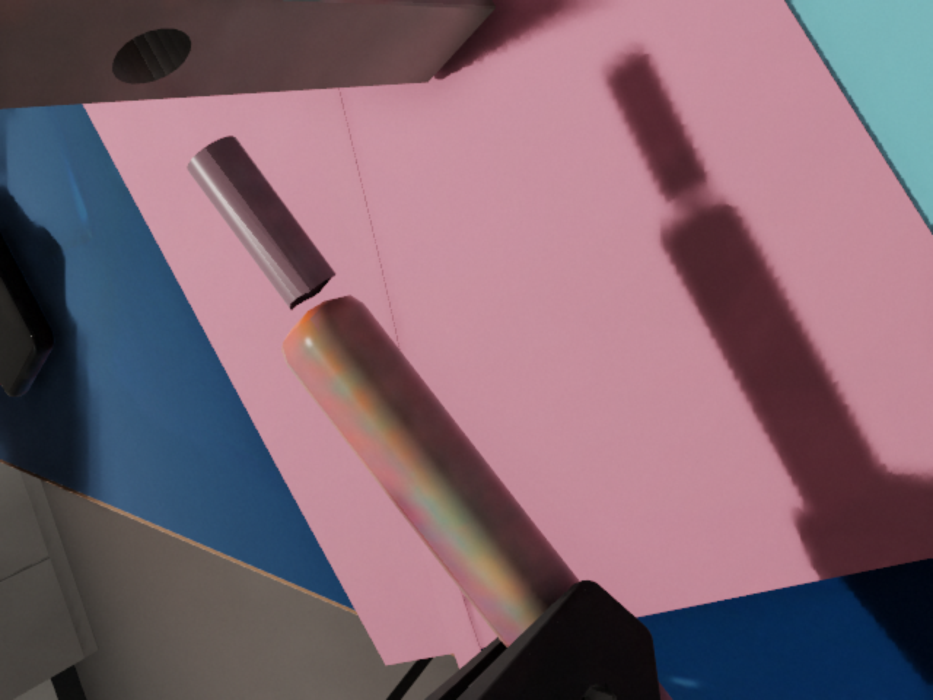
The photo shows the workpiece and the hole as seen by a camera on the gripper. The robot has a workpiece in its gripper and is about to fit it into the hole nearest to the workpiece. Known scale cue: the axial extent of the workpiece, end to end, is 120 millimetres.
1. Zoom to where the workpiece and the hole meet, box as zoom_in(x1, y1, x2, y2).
zoom_in(0, 0, 410, 410)
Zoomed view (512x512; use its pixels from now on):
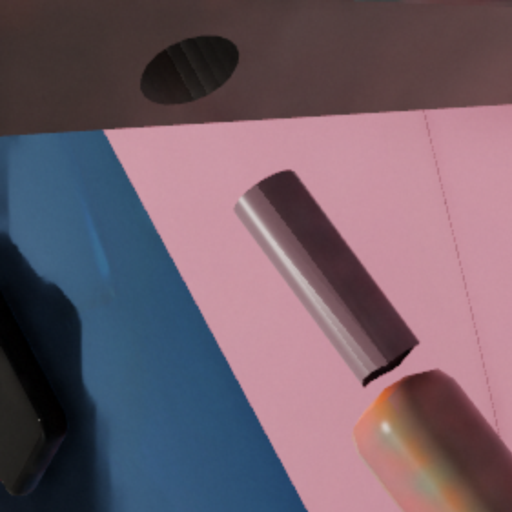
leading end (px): (264, 191)
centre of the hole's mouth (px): (190, 71)
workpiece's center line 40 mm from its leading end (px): (465, 452)
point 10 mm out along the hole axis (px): (230, 144)
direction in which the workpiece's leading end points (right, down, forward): [-0.61, -0.79, -0.01]
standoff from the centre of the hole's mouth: 13 mm
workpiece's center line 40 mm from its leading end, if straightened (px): (422, 477)
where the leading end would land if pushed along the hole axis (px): (212, 99)
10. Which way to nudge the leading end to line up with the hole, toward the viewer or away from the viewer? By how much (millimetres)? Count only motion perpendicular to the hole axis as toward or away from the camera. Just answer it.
toward, 7 mm
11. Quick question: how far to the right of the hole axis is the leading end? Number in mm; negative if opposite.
1
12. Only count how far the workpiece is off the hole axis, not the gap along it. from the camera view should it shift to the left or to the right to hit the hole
to the left
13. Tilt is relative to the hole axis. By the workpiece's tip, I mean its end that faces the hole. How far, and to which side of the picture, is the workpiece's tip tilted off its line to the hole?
9° to the left
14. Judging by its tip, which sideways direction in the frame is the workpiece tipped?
Left
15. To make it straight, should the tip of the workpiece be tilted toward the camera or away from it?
The tip should be tilted 5° away from the camera.
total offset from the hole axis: 7 mm
